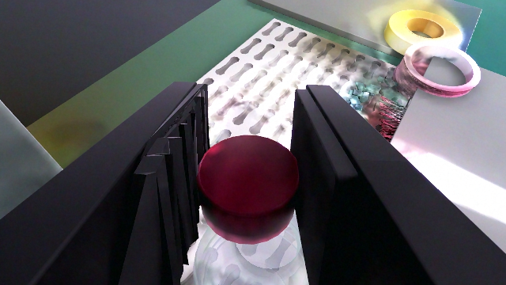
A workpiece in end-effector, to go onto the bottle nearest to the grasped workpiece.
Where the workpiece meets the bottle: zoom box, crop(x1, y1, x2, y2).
crop(140, 105, 320, 285)
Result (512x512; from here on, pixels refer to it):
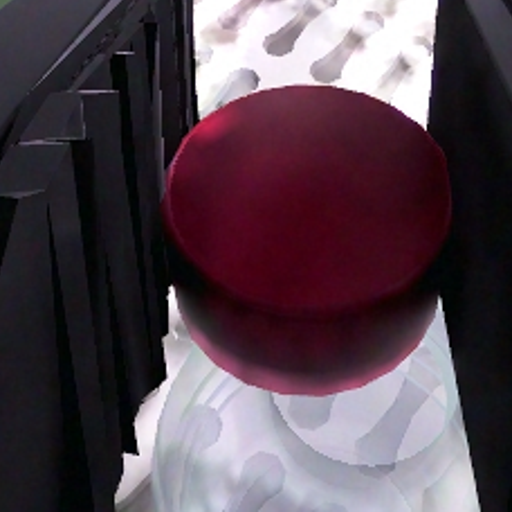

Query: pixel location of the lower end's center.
(307, 273)

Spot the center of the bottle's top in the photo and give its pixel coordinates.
(365, 361)

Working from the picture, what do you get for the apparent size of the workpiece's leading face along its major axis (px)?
265 px

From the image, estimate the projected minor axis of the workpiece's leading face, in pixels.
230 px

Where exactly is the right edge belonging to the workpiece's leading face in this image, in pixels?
(439, 289)

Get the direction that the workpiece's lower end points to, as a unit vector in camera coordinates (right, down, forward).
[-0.02, 0.69, 0.72]

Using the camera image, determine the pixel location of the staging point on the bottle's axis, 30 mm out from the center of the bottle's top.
(390, 235)

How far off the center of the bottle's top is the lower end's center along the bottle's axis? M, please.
0.0183 m

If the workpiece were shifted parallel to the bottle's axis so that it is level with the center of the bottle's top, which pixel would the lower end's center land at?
(305, 343)

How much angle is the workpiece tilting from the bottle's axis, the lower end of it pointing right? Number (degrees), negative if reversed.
1

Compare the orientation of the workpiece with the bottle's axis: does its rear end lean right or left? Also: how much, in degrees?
Left, 1°

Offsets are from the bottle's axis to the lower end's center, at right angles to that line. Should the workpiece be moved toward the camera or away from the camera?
toward the camera

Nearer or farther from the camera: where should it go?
nearer

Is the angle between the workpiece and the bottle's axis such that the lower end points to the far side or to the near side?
Near side
